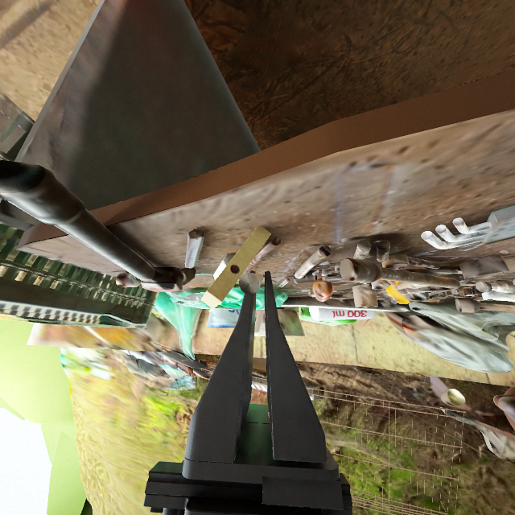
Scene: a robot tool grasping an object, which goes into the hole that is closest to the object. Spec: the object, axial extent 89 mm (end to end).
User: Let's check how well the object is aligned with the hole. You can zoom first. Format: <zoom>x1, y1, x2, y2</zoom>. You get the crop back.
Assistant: <zoom>200, 240, 300, 340</zoom>
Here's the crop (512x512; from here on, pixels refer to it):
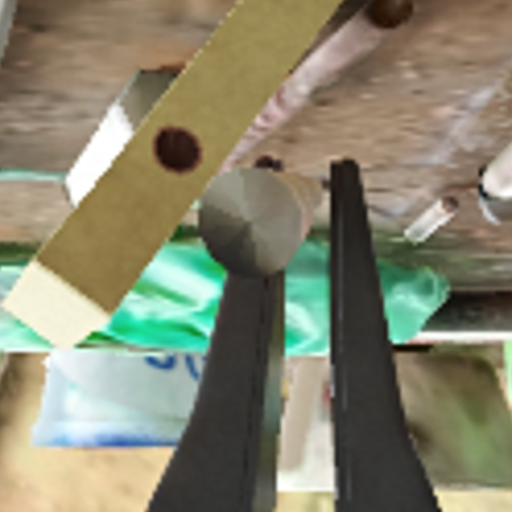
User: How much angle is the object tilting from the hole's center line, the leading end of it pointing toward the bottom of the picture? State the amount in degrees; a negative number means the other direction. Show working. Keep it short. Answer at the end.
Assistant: Leading end at (303, 194)
50 mm back along its center line: (286, 203)
If it were straight, that would be at (492, 66)
The difference has a component of 140.3 px toward the bottom of the picture
At about 10.21 px/mm, that's 140.3 / 10.21 = 13.7 mm
Its back end leans asin(13.7 / 50) = 16° that way, so its leading end points toward the top of the picture
So: -16
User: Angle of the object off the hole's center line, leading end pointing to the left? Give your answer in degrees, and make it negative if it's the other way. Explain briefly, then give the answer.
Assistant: Leading end at (303, 194)
50 mm back along its center line: (286, 203)
If it were straight, that would be at (492, 66)
The difference has a component of 185.5 px to the left
At about 9.88 px/mm, that's 185.5 / 9.88 = 18.8 mm
Its back end leans asin(18.8 / 50) = 22° that way, so its leading end points to the right
So: -22
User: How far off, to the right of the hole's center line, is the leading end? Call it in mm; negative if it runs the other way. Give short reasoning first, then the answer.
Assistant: Leading end at (303, 194), hole at (177, 149)
Gap along the axis ≈ 11.2 mm
Pushed straight in, it lands at (276, 212)
Its miss has a component of 101.2 px to the right
Scale that way ≈ 6.58 px/mm
Offset = 101.2 / 6.58 = 15.4 mm
So: 15.4
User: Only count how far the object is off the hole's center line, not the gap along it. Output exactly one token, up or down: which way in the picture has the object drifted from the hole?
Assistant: down
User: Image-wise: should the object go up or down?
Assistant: Up
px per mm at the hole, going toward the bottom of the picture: 6.5
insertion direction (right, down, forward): [-0.35, 0.33, 0.88]
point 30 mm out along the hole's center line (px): (240, 79)
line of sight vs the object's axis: 2 degrees
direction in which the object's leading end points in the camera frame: [0.04, 0.09, 1.00]
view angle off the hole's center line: 22 degrees
